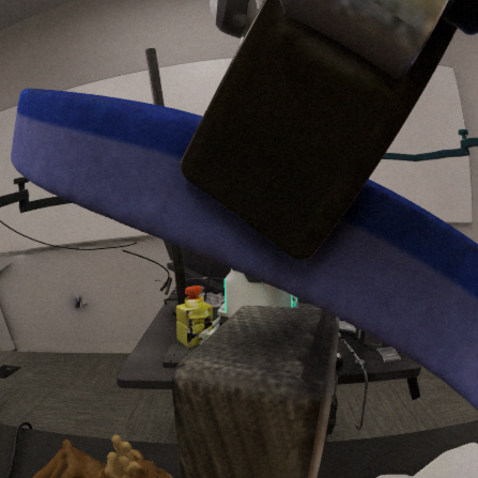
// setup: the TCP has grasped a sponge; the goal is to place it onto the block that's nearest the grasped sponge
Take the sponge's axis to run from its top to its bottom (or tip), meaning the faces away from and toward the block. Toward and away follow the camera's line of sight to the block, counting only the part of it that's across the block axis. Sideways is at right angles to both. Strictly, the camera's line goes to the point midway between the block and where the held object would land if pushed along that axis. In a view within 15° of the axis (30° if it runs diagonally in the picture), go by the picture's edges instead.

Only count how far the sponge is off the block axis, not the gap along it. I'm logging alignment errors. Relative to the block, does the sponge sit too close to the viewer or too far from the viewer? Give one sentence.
It sits too far from the viewer.
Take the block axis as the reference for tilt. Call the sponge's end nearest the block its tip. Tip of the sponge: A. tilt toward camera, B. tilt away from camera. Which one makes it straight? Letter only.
A
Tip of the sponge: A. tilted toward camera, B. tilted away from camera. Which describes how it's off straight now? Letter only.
B
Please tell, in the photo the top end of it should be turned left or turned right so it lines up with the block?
left
